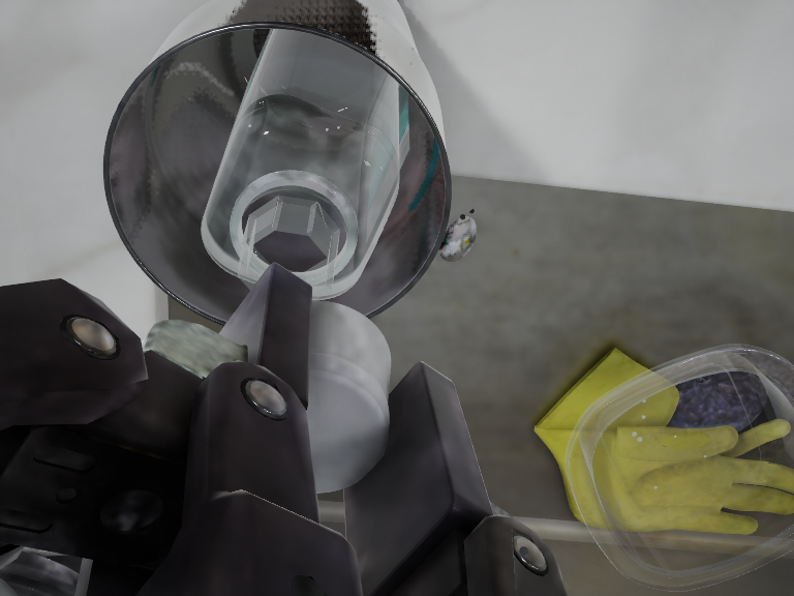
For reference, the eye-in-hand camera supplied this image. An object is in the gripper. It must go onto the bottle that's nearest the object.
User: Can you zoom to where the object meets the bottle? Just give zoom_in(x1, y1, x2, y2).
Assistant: zoom_in(170, 200, 460, 490)
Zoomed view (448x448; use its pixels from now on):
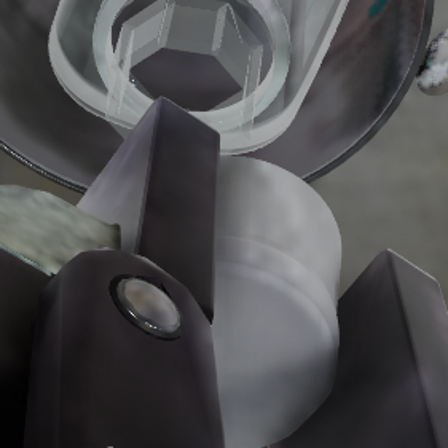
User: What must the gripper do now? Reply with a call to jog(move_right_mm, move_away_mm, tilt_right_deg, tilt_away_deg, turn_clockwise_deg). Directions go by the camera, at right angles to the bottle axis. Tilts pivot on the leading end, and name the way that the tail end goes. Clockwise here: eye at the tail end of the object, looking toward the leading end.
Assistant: jog(-7.8, -3.7, 1, 0, 0)
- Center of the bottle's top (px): [181, 104]
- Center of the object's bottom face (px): [231, 246]
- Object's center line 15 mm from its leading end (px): [217, 339]
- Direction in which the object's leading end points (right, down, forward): [0.02, -0.54, 0.84]
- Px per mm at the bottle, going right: 8.7
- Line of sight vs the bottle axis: 32°
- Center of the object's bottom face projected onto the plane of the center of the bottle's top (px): [243, 141]
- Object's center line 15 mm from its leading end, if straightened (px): [220, 340]
